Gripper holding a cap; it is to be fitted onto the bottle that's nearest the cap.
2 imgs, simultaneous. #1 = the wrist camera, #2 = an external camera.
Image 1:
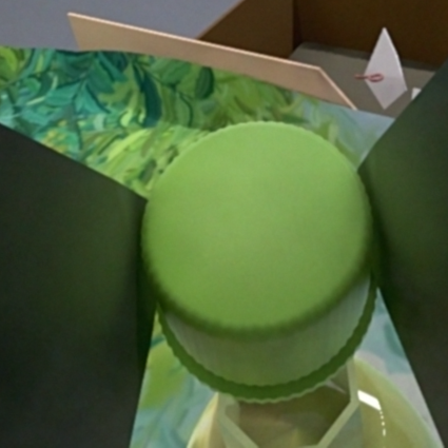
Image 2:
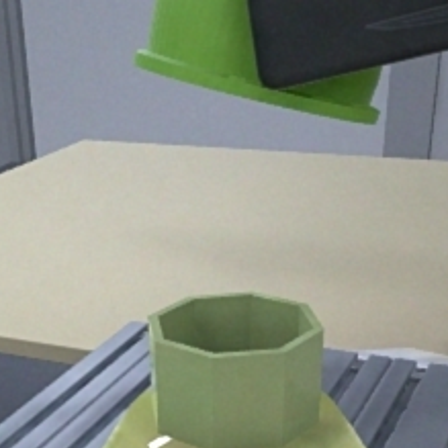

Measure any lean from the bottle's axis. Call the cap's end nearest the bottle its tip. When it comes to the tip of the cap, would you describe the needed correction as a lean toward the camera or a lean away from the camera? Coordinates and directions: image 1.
Toward

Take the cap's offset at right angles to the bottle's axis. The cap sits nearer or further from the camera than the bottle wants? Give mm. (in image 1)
Nearer, 2.7 mm.

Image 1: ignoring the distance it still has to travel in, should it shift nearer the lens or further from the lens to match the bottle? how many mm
further from the lens, 2.7 mm
